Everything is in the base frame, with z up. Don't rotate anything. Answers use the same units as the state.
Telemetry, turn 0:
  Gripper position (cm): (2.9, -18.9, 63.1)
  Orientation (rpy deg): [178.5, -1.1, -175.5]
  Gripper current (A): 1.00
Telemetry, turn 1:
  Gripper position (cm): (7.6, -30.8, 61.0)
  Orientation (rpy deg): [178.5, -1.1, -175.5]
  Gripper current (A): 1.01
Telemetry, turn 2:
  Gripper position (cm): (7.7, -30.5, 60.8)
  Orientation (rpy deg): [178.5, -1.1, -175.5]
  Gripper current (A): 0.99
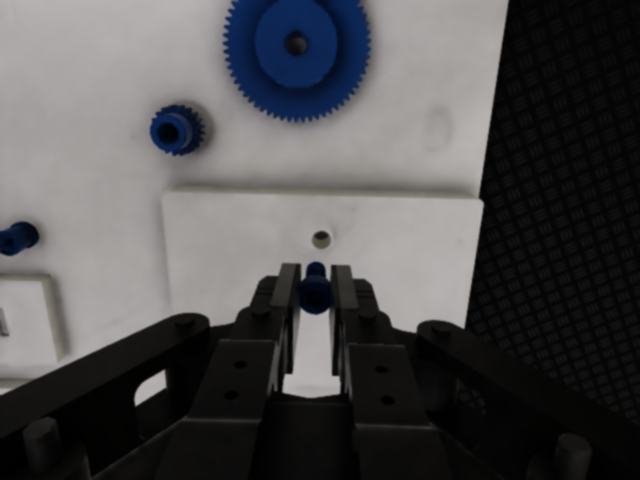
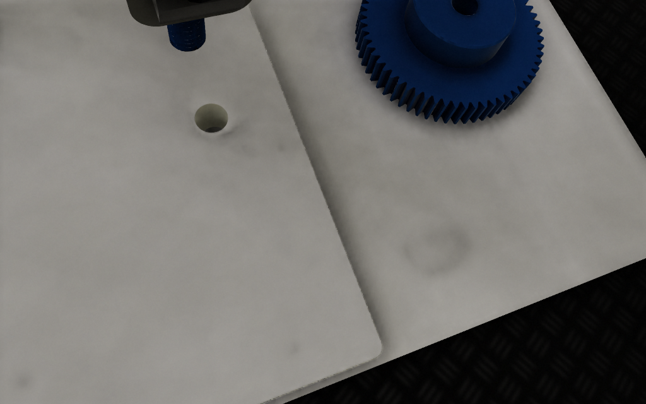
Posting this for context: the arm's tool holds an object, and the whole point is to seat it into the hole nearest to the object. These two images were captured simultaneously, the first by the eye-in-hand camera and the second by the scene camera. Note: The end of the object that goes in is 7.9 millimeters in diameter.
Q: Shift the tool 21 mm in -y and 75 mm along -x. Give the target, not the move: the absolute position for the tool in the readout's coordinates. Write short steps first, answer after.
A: Now at (7.7, -30.5, 60.8)
Move by (-7.5, -2.1, 0.0)
x: 7.7 - 7.5 = 0.2
y: -30.5 - 2.1 = -32.6
z: 60.8 + 0.0 = 60.8
Answer: (0.2, -32.6, 60.8)
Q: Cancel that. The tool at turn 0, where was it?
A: (2.9, -18.9, 63.1)
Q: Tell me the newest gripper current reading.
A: 0.99 A
